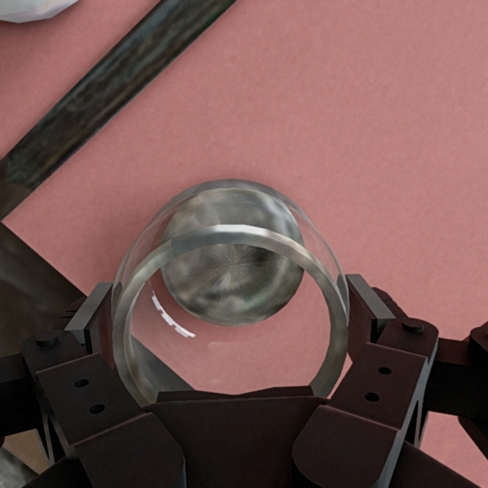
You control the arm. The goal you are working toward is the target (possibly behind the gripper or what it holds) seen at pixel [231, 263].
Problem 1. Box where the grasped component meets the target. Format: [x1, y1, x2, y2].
[60, 80, 350, 370]
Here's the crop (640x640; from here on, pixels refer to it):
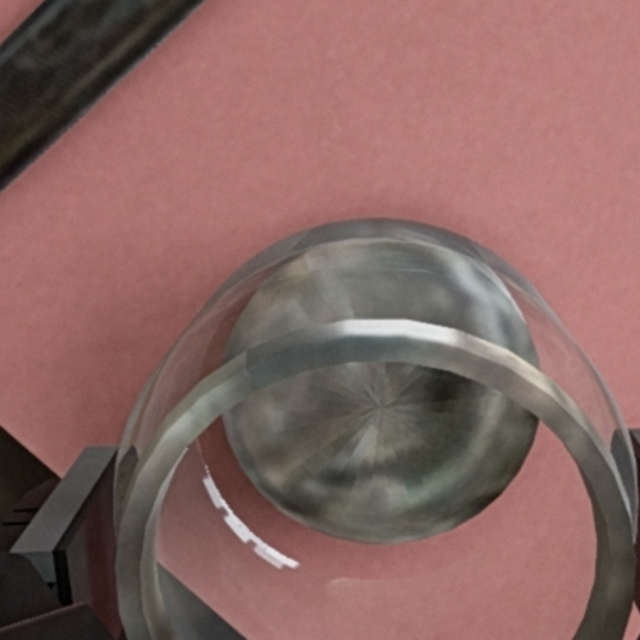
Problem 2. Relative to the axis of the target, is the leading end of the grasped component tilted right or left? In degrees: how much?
Left, 1°
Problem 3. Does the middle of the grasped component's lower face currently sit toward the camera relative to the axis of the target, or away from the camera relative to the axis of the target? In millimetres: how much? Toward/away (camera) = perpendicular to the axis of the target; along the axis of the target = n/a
Toward, 5.0 mm
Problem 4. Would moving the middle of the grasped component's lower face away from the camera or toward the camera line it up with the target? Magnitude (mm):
Away, 5.0 mm
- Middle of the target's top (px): (379, 405)
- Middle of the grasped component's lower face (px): (377, 417)
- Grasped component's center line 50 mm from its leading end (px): (377, 539)
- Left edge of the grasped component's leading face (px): (186, 405)
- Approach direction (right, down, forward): [0.00, -0.29, 0.96]
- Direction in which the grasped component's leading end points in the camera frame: [-0.03, -0.28, 0.96]
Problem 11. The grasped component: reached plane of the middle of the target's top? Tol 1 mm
No
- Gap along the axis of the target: 21.0 mm
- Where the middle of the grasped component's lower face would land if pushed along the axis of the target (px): (380, 383)
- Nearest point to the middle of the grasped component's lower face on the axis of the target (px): (376, 442)
